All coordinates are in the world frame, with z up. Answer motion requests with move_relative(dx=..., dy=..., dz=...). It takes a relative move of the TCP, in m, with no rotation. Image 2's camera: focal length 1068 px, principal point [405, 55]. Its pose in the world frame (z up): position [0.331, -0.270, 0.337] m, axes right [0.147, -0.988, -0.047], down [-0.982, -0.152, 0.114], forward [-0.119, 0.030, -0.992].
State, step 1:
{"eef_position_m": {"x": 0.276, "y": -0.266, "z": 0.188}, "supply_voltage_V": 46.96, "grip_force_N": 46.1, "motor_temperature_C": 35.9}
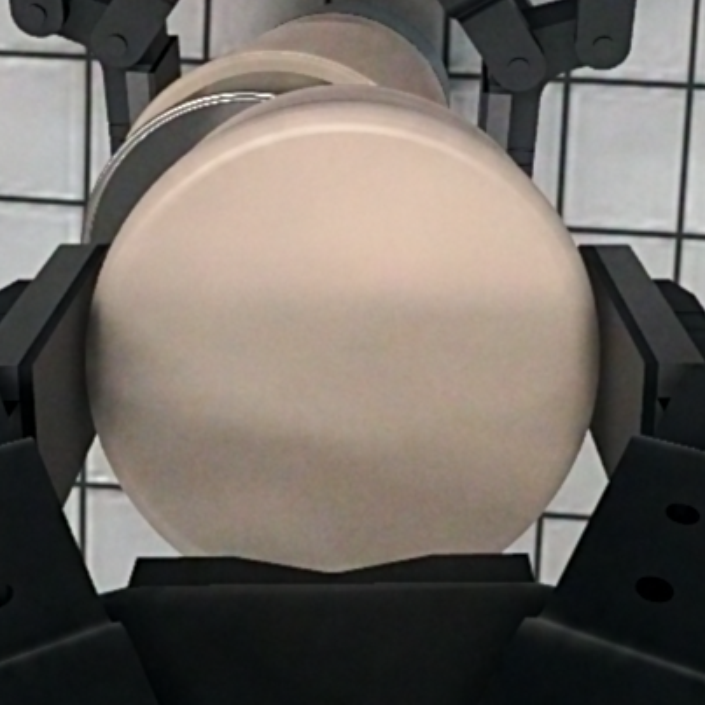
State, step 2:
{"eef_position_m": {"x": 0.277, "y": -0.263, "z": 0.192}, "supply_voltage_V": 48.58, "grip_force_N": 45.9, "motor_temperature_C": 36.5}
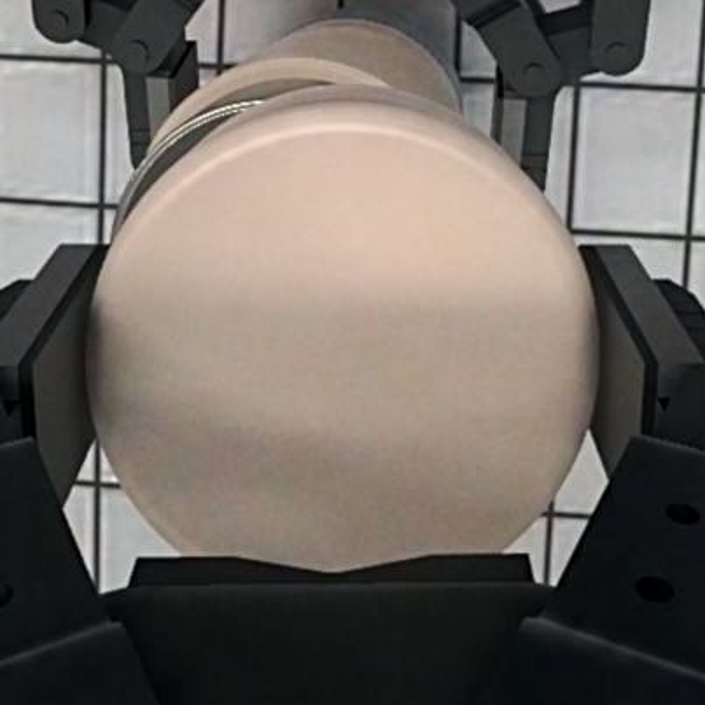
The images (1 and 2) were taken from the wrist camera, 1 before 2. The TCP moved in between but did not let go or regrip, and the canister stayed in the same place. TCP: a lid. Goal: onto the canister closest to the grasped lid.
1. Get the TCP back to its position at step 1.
move_relative(dx=-0.001, dy=-0.003, dz=-0.004)
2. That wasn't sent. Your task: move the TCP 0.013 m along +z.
move_relative(dx=0.000, dy=0.000, dz=0.013)
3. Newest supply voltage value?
48.58 V
